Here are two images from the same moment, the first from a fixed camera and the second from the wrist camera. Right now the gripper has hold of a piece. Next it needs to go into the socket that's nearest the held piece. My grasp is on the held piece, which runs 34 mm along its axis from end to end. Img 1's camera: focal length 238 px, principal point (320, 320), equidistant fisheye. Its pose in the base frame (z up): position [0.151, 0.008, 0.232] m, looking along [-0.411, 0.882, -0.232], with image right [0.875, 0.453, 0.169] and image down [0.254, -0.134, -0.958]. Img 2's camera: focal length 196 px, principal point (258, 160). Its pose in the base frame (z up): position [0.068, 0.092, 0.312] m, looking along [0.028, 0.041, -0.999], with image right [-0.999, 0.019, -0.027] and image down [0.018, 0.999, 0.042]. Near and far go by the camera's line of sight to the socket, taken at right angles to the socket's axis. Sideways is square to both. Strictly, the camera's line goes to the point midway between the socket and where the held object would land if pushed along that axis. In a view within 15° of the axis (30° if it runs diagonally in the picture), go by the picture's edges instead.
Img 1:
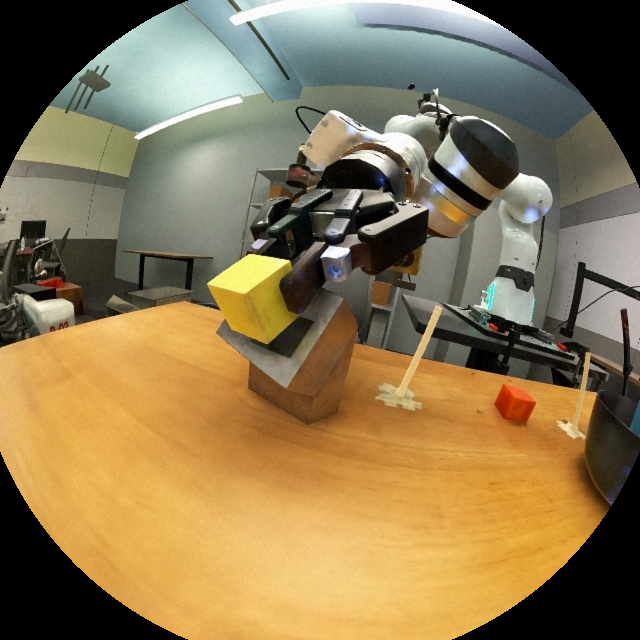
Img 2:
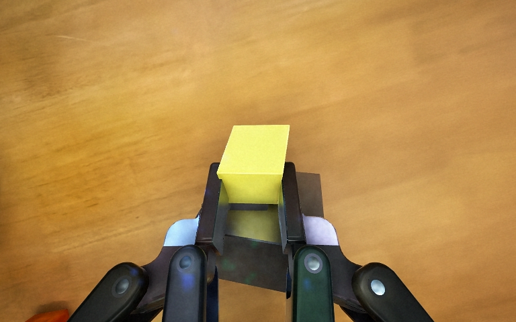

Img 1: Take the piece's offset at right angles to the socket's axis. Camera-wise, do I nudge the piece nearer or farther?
nearer
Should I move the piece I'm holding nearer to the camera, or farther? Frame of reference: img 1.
I should move it nearer.
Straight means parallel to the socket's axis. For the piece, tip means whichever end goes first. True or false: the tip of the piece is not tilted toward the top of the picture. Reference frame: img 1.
True
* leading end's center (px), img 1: (266, 321)
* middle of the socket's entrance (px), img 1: (282, 328)
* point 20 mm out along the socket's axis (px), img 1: (265, 314)
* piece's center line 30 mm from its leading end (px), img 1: (249, 277)
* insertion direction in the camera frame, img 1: [0.30, 0.37, 0.88]
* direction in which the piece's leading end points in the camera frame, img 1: [0.14, 0.70, 0.70]
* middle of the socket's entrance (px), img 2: (247, 192)
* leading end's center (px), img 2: (257, 181)
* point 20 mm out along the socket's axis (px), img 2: (244, 165)
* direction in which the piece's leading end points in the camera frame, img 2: [0.03, 0.56, 0.83]
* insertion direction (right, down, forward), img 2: [0.03, 0.84, 0.54]
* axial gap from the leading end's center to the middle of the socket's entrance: 0.0074 m
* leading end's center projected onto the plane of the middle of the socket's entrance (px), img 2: (258, 191)
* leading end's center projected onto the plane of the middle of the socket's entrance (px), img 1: (272, 326)
